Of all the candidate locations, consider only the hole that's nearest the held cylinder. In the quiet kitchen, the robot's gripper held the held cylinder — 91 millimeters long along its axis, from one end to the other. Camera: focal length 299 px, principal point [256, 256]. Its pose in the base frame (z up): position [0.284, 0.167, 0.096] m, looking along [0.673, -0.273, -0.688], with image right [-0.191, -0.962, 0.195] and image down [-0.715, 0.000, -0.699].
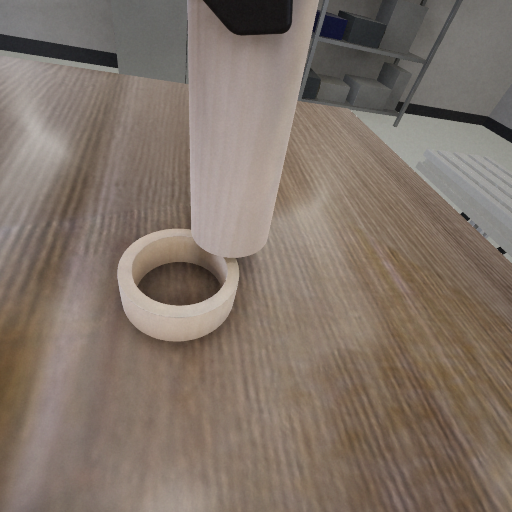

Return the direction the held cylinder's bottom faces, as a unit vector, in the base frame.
[-0.02, -0.06, -1.00]
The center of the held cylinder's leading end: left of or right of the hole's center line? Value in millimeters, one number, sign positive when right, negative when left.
16
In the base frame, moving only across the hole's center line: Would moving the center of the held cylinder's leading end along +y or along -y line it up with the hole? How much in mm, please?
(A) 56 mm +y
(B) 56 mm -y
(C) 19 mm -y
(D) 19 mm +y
D
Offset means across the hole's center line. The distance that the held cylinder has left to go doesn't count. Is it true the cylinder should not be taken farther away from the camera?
Yes
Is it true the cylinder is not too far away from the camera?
No
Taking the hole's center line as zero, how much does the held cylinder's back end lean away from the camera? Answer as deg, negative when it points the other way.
0
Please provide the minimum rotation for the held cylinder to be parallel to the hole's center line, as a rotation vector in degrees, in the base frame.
[3, -1, 0]
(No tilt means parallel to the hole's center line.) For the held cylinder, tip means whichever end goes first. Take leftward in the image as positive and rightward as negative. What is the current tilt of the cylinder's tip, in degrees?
-3°
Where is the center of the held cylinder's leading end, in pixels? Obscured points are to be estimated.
[230, 231]
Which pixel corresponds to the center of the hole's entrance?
[181, 266]
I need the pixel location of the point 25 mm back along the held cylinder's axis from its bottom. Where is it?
[235, 174]
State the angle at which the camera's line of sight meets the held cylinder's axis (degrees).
50
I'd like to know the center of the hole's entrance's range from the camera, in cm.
10.9 cm
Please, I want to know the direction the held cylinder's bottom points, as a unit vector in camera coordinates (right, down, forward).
[-0.14, 0.71, 0.69]
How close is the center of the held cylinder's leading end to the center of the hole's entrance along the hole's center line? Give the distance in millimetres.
3 mm
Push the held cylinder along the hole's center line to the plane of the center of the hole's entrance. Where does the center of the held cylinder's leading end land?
[229, 237]
